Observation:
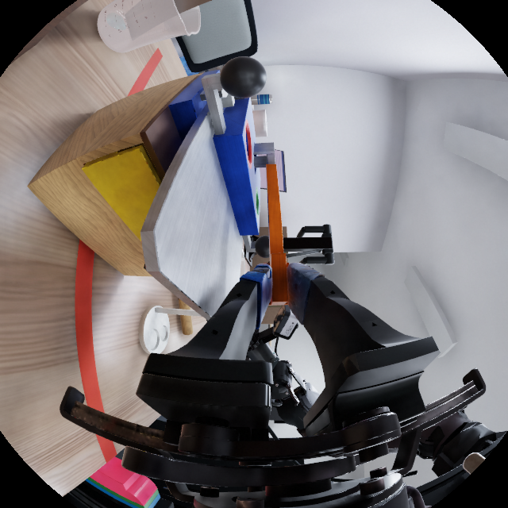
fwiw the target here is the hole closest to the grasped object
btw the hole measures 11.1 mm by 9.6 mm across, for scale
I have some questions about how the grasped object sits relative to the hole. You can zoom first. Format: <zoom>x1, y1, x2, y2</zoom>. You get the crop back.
<zoom>230, 120, 330, 220</zoom>
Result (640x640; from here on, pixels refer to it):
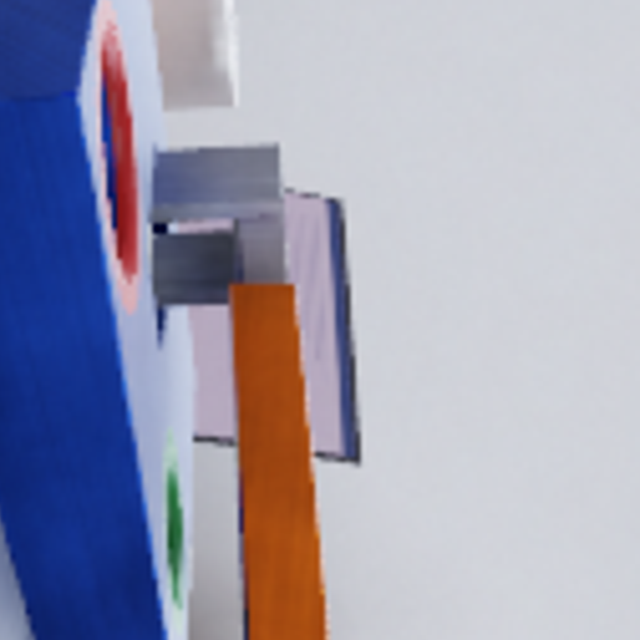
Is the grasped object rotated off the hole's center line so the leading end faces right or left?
Left
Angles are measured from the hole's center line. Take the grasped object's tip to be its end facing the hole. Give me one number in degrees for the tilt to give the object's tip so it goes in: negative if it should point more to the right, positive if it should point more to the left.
-2°
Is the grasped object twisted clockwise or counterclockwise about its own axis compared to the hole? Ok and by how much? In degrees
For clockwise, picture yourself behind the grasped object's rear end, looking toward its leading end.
Clockwise, 4°
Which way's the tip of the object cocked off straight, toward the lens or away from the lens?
Toward
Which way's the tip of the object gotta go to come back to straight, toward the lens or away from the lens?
Away
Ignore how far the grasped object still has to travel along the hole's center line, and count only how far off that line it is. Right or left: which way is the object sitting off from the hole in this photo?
right
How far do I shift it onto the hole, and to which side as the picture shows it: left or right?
9 mm to the left
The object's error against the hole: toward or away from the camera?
Away
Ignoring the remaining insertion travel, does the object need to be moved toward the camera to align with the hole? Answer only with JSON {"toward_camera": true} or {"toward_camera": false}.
{"toward_camera": true}
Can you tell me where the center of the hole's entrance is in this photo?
[189, 256]
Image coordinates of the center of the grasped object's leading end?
[261, 294]
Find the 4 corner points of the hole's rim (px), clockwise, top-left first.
[139, 226], [232, 221], [237, 285], [148, 289]
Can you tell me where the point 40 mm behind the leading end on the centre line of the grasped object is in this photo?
[279, 572]
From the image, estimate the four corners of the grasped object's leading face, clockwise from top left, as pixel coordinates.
[228, 281], [295, 280], [293, 308], [228, 308]
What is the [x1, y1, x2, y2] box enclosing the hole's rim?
[139, 221, 237, 289]
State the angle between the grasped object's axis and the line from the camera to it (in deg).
48°
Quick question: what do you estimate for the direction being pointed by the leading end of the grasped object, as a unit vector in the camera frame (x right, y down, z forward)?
[-0.01, -0.95, 0.31]
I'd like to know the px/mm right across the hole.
8.1
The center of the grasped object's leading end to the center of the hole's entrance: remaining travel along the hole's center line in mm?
5 mm
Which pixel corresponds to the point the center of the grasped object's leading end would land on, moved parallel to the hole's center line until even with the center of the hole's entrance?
[260, 270]
